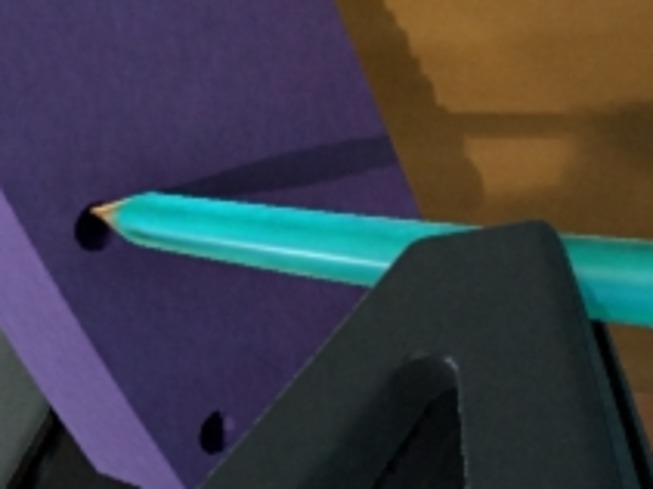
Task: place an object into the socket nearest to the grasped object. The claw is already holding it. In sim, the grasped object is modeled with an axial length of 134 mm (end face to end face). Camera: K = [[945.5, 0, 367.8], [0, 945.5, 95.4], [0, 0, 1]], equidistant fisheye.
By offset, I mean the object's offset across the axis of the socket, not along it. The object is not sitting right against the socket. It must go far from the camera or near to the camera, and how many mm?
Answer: Far from the camera, by 1.6 mm.
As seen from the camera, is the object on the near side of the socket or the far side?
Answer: near
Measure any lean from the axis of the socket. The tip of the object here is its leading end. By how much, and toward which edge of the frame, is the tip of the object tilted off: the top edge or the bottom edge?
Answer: 4° toward the top edge
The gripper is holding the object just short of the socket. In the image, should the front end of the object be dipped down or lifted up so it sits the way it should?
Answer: down
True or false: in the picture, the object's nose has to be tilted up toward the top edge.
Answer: False
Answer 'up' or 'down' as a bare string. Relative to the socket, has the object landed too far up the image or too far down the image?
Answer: up
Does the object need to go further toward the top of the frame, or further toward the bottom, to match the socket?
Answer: Further toward the bottom
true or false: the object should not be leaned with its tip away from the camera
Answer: true
